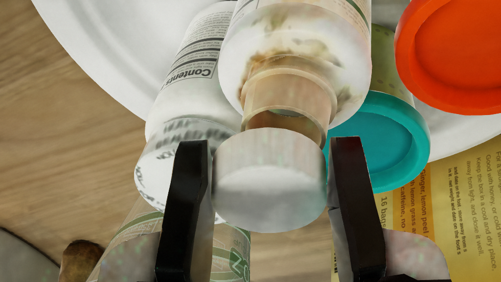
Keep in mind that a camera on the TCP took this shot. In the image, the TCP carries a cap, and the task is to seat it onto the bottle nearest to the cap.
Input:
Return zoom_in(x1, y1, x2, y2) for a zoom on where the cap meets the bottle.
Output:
zoom_in(180, 40, 370, 230)
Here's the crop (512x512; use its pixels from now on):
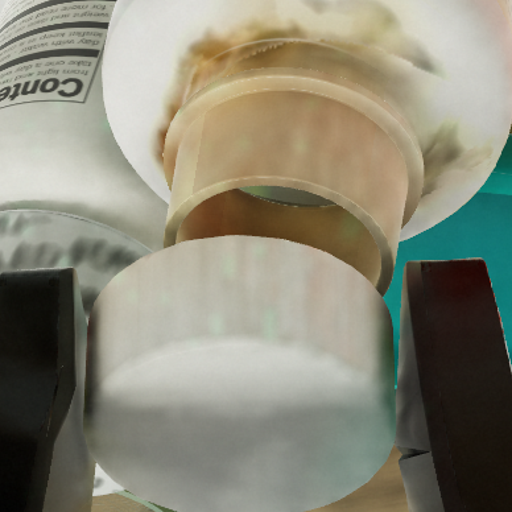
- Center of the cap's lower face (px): [239, 335]
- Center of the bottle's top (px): [276, 261]
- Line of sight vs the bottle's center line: 48°
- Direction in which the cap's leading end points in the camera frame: [0.03, -0.75, 0.66]
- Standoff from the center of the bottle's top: 7.8 mm
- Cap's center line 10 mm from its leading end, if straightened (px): [221, 426]
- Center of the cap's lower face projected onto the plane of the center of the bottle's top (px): [252, 271]
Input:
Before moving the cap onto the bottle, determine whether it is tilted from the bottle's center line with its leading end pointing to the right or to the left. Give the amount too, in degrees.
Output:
Left, 8°
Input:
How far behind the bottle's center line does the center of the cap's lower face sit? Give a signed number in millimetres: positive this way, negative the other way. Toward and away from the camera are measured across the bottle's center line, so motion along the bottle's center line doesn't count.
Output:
2.0
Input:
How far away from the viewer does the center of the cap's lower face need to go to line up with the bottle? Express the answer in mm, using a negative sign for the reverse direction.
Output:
-2.0
